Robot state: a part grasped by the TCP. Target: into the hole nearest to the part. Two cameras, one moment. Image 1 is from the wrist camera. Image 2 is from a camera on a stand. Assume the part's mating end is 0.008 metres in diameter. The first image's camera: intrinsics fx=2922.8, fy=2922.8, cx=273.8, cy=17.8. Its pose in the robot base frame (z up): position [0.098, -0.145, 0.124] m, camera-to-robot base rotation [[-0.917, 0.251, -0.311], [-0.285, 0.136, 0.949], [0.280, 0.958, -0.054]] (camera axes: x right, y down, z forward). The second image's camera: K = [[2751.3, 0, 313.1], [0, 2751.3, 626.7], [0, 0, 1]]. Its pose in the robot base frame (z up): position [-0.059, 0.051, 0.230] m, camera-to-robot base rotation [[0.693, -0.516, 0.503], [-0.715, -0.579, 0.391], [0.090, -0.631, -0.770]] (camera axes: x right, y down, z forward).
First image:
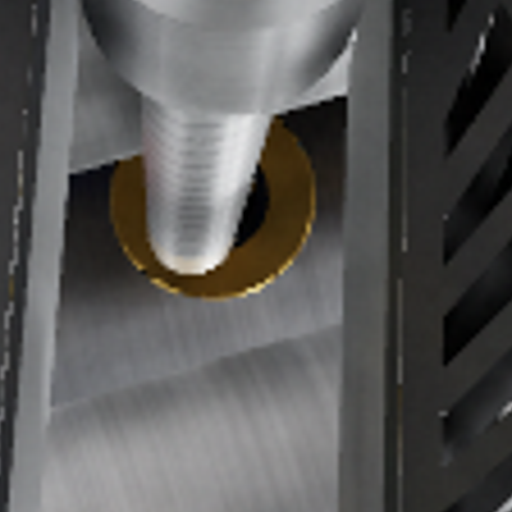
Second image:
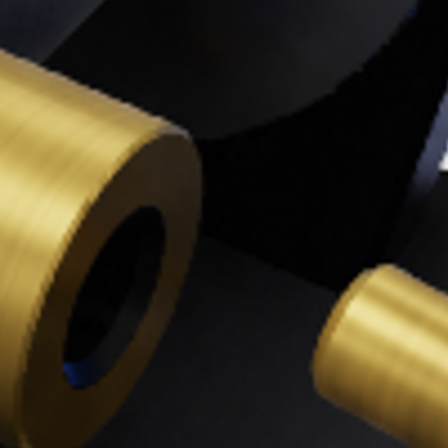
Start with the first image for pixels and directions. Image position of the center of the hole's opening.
(212, 197)

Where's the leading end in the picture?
(191, 231)

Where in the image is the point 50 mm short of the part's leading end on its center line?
(198, 177)

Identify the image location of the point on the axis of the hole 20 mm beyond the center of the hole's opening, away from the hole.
(213, 194)

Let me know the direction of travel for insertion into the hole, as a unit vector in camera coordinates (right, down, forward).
[-0.03, 0.07, 1.00]

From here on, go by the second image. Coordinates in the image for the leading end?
(342, 323)

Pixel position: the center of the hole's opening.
(114, 297)

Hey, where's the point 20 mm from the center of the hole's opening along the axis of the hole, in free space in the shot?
(434, 445)

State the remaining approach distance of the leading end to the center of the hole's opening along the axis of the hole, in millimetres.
12.6 mm

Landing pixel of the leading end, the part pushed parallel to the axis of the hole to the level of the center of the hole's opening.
(143, 232)

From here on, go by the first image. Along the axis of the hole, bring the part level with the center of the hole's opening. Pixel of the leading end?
(191, 231)

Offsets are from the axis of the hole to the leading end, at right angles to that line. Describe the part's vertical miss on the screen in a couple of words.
Too far down

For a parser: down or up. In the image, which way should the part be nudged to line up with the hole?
up

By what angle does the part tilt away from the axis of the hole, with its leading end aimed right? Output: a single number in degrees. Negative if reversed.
-1

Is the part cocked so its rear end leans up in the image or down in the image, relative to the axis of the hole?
up

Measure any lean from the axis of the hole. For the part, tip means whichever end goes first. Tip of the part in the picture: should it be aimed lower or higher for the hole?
higher

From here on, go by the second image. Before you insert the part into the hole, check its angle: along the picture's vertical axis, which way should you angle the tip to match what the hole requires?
Down

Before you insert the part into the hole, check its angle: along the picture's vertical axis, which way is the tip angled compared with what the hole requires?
Up
